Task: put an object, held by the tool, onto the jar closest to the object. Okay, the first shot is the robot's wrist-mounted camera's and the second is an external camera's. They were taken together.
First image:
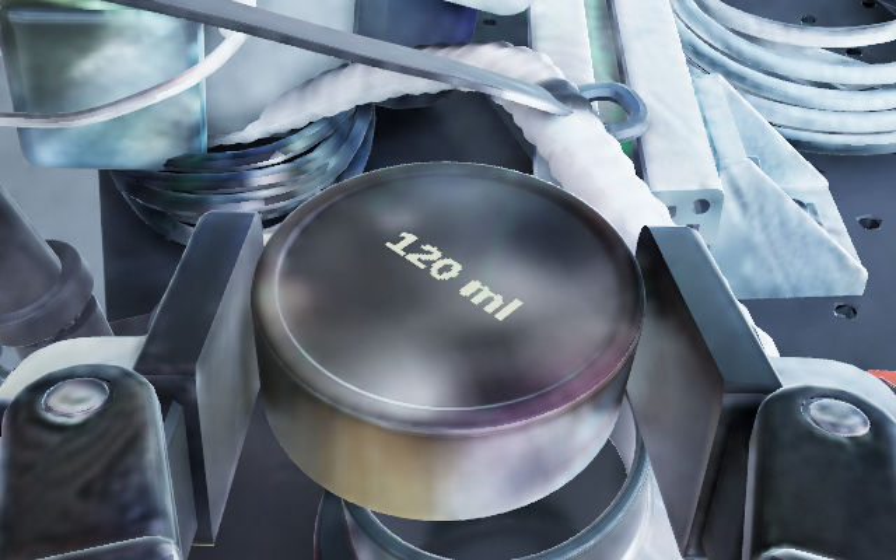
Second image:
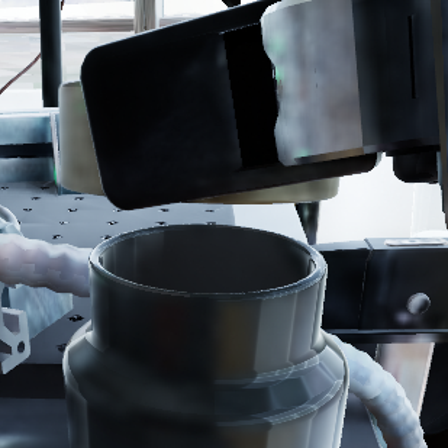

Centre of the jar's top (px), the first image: (491, 427)
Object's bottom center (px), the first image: (444, 365)
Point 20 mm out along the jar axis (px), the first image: (483, 329)
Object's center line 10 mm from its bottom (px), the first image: (448, 311)
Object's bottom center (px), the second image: (195, 189)
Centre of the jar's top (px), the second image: (205, 253)
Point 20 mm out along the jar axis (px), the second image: (208, 143)
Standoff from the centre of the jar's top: 13.3 mm
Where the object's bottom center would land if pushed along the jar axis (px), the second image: (194, 262)
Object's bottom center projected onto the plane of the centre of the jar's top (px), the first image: (452, 427)

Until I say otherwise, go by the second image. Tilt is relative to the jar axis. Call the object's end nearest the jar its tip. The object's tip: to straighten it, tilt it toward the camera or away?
Away, by 8°.

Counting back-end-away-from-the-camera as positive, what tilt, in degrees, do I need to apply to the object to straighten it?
-8 degrees

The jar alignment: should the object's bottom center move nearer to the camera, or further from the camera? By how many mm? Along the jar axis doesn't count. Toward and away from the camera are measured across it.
Further, 5.3 mm

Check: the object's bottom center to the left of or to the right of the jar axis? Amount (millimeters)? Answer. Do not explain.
Left, 2.0 mm

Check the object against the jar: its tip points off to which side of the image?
Left

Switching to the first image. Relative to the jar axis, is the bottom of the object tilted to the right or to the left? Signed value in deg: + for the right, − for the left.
-8
